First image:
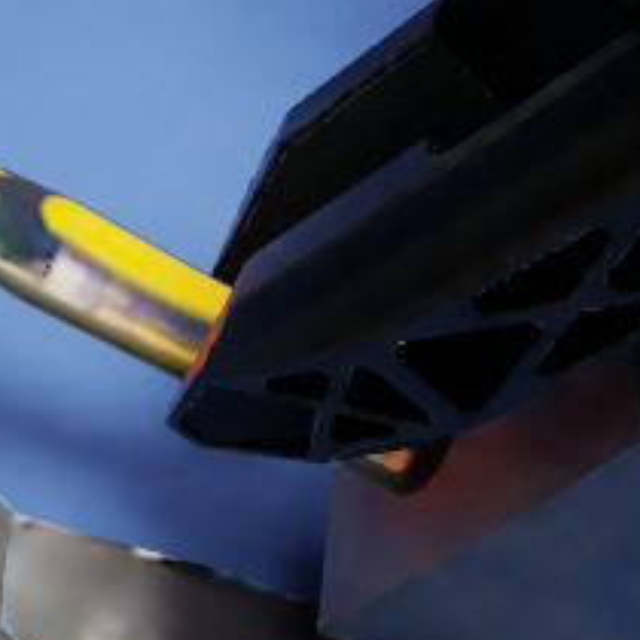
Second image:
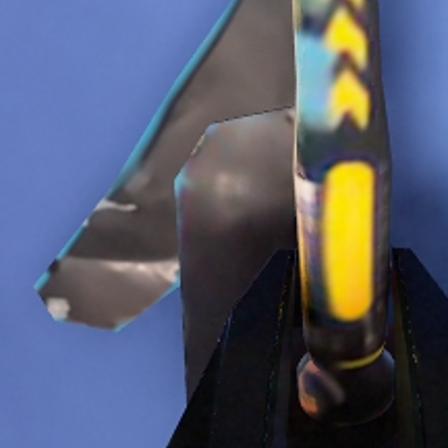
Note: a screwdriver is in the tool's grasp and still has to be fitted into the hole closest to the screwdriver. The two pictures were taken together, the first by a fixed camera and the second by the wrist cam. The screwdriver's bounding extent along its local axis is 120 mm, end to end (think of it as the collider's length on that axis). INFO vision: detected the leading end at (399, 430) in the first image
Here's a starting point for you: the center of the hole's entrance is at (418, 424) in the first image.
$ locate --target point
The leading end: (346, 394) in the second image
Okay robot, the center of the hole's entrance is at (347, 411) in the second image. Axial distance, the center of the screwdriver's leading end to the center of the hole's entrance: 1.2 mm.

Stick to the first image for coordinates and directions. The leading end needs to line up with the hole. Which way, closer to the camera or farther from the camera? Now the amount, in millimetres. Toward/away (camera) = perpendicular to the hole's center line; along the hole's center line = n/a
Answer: closer, 2 mm
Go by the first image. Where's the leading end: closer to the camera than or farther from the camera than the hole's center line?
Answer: farther
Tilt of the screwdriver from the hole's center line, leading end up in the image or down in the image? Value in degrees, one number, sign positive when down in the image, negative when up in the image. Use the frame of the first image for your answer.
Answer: -1
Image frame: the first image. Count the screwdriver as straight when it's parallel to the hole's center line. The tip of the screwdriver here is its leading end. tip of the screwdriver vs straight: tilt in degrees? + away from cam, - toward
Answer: -2°
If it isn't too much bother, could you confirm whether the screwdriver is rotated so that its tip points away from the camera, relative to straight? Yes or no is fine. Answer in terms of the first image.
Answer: No
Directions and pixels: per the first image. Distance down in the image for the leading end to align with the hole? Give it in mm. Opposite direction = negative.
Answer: -2
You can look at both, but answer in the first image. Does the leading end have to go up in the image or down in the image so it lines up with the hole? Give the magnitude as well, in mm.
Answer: up, 2 mm
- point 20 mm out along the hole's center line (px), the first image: (300, 363)
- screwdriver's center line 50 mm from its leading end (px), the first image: (76, 266)
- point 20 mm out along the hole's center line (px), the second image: (343, 337)
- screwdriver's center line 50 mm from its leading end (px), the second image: (340, 181)
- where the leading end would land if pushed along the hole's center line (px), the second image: (347, 398)
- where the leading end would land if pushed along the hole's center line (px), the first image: (406, 434)
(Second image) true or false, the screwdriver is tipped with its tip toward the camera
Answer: true
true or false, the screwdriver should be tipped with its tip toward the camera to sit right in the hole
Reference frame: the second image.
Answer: false
